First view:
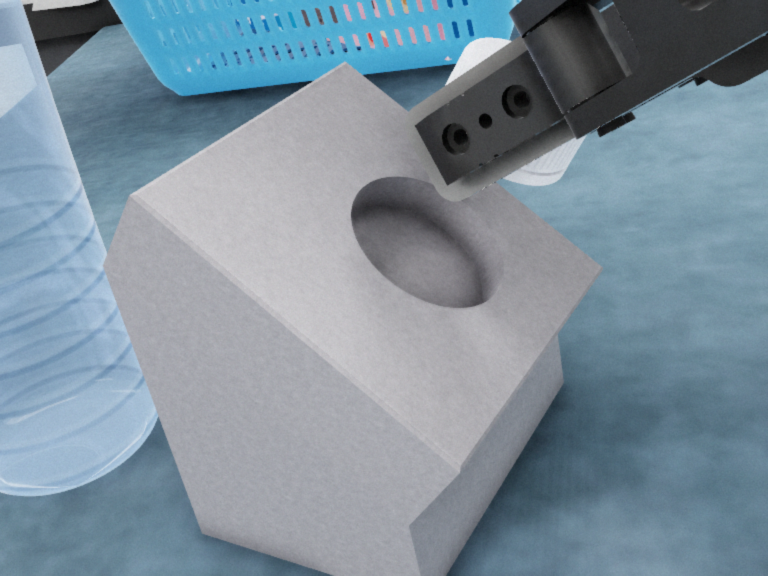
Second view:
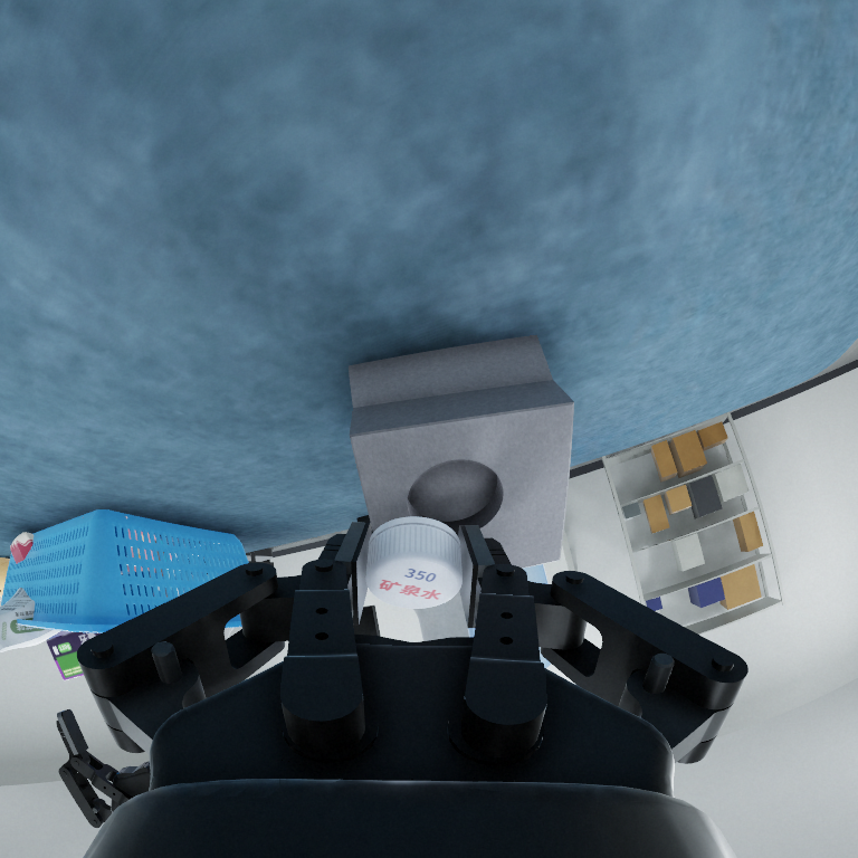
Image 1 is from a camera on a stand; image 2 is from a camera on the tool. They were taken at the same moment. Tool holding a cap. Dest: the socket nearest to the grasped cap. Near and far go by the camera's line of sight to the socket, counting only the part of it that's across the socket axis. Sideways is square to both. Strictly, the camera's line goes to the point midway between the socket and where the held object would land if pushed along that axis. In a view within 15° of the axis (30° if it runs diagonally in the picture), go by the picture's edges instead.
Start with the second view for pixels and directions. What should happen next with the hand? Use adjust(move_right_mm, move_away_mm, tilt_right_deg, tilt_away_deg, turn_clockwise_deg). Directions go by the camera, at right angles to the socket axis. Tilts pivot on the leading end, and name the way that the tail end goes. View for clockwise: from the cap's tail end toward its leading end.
adjust(18.4, -1.7, 6, -5, 0)
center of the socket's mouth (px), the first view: x=429, y=239
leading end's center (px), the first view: x=498, y=139
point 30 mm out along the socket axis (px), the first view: x=494, y=146
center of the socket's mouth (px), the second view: x=455, y=500
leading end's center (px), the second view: x=414, y=547
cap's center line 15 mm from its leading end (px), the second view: x=414, y=581
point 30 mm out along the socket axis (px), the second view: x=469, y=553
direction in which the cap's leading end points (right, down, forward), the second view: [-0.01, -0.56, 0.83]
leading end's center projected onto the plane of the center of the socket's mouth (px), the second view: x=410, y=512
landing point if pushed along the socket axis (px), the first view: x=456, y=199
